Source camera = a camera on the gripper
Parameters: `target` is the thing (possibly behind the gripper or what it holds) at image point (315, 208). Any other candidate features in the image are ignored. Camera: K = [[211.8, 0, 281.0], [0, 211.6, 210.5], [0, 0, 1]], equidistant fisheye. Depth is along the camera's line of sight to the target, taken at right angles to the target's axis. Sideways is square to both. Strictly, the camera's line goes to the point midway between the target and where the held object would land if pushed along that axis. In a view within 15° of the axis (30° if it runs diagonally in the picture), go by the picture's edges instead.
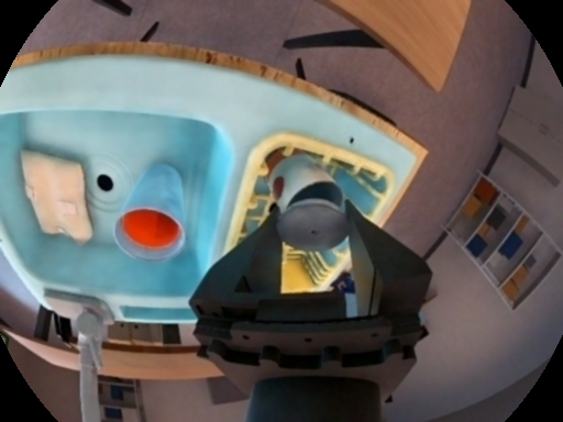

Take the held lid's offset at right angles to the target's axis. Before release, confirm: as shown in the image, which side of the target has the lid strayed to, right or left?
Left
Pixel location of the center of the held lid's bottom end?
(313, 222)
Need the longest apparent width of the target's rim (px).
61 px
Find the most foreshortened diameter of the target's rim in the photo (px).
41 px
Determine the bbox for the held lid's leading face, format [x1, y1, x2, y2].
[281, 198, 345, 242]
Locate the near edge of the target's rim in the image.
(302, 188)
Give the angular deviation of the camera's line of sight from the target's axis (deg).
48°
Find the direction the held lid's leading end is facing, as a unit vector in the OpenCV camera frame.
[0.09, -0.69, 0.72]
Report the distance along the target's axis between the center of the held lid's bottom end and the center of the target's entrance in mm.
11.7 mm
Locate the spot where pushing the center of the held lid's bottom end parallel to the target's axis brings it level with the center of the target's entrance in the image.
(306, 211)
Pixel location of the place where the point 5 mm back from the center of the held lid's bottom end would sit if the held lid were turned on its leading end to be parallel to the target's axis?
(316, 227)
